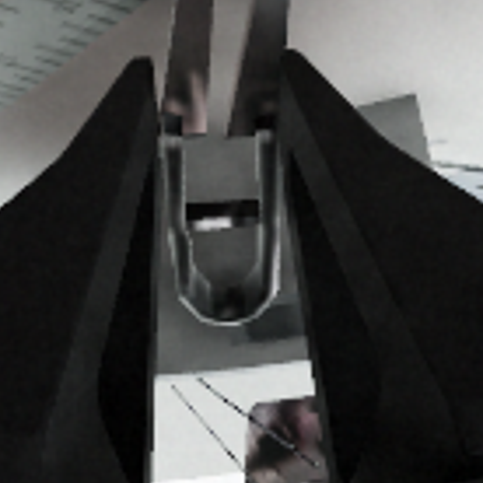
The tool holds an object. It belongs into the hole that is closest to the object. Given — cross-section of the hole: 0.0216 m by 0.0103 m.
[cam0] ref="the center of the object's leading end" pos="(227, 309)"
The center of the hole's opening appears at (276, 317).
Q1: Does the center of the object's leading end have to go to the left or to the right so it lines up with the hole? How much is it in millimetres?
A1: right, 10 mm
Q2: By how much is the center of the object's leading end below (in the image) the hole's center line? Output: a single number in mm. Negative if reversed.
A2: -2
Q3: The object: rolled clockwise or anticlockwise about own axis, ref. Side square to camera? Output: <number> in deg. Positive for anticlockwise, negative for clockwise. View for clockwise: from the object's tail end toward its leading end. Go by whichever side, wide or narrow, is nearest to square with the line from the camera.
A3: 3
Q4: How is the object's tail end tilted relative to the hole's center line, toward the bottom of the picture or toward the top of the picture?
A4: up
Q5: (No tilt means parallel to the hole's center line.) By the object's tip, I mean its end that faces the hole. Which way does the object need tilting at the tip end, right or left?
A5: Right
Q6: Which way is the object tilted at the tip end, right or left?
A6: Left
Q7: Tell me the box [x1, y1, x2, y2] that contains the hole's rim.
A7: [226, 288, 329, 346]
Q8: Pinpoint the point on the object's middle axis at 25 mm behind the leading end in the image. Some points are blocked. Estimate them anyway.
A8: (227, 252)
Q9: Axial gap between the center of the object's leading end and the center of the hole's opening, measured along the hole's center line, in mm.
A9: Hard to tell from nearly end-on: roughly 0 to 18 mm. A look from the side would help.
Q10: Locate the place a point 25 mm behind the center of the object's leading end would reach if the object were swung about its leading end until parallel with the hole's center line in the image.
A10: (192, 296)
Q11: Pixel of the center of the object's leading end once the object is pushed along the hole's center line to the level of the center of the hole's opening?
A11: (232, 311)
